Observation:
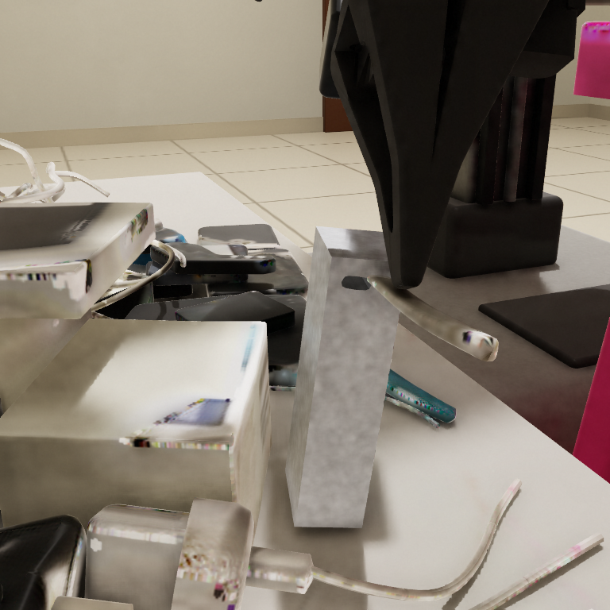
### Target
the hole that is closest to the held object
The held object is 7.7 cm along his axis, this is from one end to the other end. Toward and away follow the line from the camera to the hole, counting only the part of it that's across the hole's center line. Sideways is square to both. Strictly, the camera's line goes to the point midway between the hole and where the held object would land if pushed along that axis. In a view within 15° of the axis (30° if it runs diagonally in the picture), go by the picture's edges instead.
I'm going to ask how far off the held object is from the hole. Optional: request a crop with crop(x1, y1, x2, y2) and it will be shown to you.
crop(320, 220, 430, 330)
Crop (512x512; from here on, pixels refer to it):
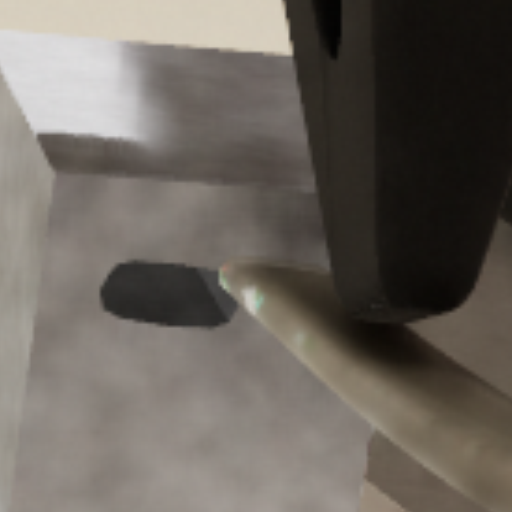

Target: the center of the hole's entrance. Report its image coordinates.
(169, 295)

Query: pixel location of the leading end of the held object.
(273, 277)

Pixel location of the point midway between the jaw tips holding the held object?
(401, 320)

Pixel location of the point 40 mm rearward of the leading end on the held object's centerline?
(490, 419)

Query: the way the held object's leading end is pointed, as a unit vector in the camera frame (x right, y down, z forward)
[-0.19, -0.22, 0.96]

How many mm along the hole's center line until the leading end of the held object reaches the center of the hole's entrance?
2.2 mm

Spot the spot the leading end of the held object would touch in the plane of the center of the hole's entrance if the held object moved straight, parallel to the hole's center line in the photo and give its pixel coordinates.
(266, 266)

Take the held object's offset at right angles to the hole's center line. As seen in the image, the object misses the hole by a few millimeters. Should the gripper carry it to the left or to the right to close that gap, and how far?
To the left, 6.3 mm

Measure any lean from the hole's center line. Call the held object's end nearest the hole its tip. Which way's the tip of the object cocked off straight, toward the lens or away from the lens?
Away

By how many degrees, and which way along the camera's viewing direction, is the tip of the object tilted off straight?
5° away from the camera

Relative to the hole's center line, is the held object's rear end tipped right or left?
right

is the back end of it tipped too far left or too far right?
right
